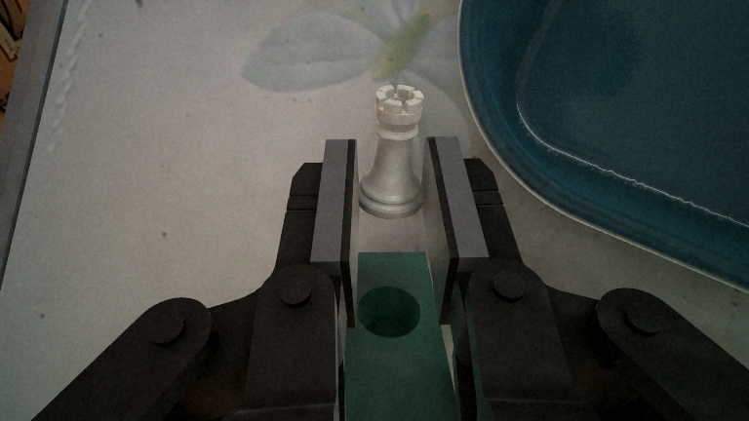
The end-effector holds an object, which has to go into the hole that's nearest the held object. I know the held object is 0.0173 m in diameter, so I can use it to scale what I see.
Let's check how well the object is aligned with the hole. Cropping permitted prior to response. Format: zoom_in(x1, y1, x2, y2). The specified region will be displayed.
zoom_in(190, 0, 610, 420)
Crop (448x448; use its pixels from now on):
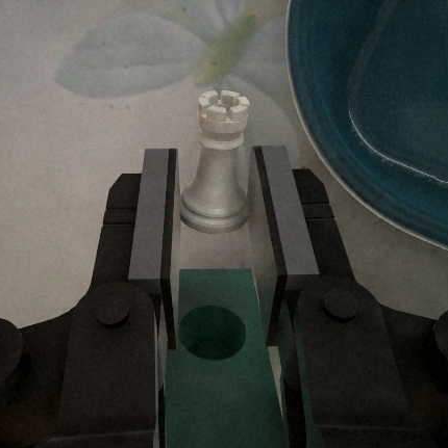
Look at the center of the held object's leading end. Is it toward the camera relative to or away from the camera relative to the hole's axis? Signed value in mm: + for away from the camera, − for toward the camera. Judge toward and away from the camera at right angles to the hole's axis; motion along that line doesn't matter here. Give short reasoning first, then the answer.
Leading end at (212, 213), hole at (212, 331)
Gap along the axis ≈ 34.9 mm
Pushed straight in, it lands at (204, 310)
Its miss has a component of 20.3 px away from the camera
Scale that way ≈ 2.77 px/mm
Offset = 20.3 / 2.77 = 7.3 mm
Answer: 7.3
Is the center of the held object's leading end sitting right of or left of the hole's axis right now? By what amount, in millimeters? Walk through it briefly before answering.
Leading end at (212, 213), hole at (212, 331)
Gap along the axis ≈ 34.9 mm
Pushed straight in, it lands at (204, 310)
Its miss has a component of 9.6 px left
Scale that way ≈ 3.58 px/mm
Offset = 9.6 / 3.58 = 2.7 mm
Answer: Left, 2.7 mm
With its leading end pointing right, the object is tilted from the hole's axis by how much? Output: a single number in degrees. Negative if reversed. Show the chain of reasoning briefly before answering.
Leading end at (212, 213)
20 mm back along its center line: (220, 139)
If it were straight, that would be at (218, 138)
The difference has a component of 1.3 px right
At about 4.68 px/mm, that's 1.3 / 4.68 = 0.3 mm
Its tail end leans asin(0.3 / 20) = 1° that way, so its leading end points left
Answer: -1
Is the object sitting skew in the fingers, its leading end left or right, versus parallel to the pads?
Left
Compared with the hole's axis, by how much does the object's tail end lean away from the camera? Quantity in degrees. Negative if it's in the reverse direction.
0
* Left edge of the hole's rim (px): (178, 327)
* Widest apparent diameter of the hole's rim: 68 px
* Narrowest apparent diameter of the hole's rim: 54 px
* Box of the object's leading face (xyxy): [176, 192, 248, 236]
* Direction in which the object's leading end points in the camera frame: [-0.06, 0.78, 0.63]
